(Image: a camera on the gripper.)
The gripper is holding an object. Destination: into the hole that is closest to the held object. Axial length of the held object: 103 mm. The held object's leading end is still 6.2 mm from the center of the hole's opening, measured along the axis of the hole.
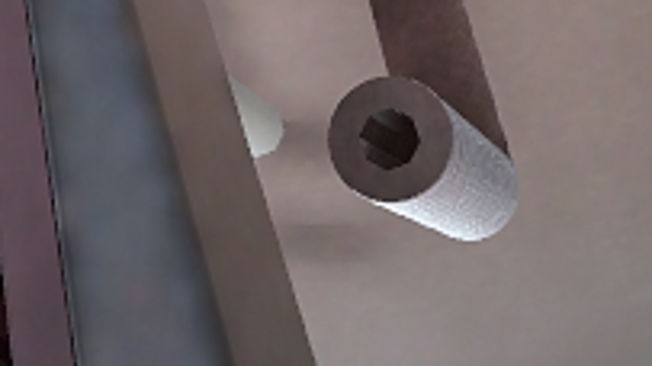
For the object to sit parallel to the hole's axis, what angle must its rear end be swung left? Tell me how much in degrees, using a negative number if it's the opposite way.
-2
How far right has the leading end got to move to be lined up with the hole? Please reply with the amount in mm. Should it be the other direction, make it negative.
10
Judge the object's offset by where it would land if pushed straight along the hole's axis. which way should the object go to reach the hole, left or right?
right
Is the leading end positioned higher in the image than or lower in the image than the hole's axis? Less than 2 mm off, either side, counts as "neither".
neither
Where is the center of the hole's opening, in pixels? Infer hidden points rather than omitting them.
[389, 138]
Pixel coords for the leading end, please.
[258, 129]
